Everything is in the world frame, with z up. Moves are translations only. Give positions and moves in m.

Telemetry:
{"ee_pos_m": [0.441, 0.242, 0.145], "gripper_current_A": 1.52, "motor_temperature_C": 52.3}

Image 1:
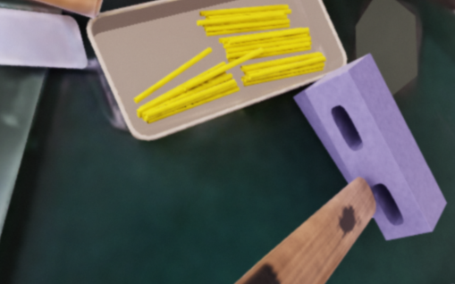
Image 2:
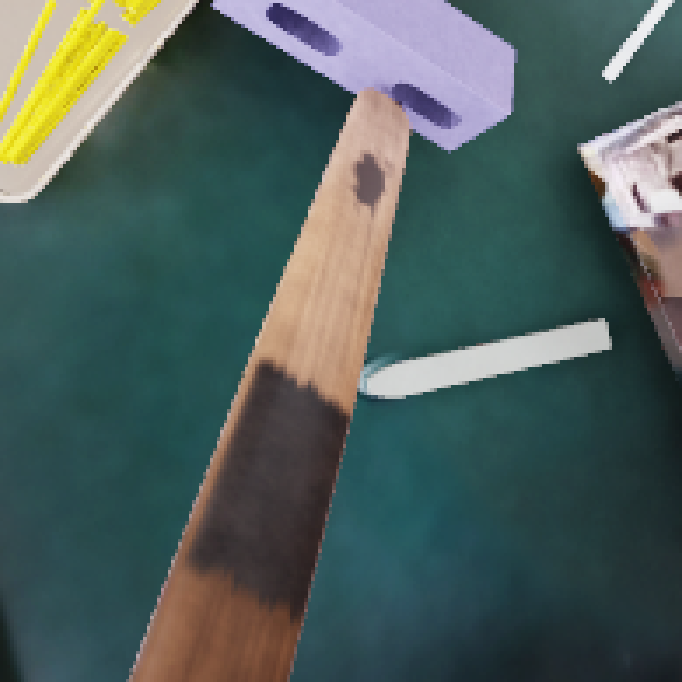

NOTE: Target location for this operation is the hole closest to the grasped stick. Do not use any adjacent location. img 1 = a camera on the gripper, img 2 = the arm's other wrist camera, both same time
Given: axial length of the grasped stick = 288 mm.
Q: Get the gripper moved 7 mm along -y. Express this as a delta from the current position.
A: [0.000, -0.007, 0.000]
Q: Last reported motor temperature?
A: 52.3 C
